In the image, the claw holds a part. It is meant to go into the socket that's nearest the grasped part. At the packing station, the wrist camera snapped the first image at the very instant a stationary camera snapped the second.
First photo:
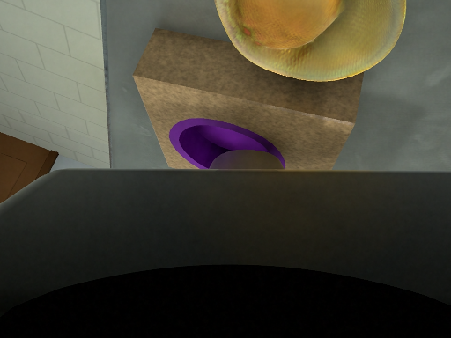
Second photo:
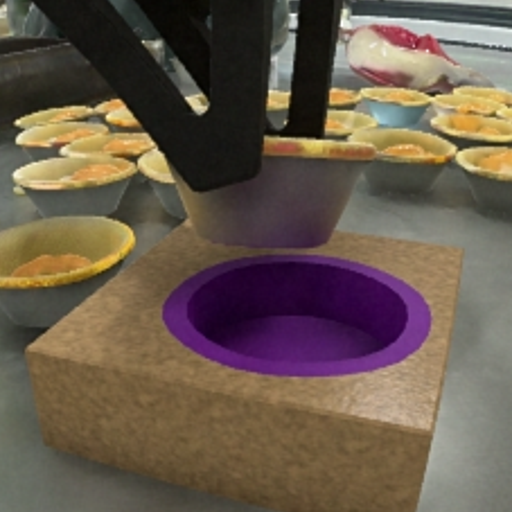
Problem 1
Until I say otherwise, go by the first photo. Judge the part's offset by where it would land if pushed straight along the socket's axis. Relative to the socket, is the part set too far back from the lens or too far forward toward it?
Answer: Too far forward toward the lens, 14.3 mm.
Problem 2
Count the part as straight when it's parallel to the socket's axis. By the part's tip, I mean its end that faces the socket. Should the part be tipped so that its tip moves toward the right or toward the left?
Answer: Its tip should move toward the right.
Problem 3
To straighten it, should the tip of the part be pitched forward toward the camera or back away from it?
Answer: The tip should be pitched forward toward the camera.
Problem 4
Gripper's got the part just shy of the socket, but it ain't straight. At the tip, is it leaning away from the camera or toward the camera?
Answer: Away
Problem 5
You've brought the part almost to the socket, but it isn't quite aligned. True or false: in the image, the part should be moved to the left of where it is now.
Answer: True
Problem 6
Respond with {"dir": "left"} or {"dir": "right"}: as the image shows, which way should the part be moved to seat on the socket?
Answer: {"dir": "left"}
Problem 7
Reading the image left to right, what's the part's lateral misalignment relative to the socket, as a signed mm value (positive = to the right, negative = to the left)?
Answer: +10.6 mm
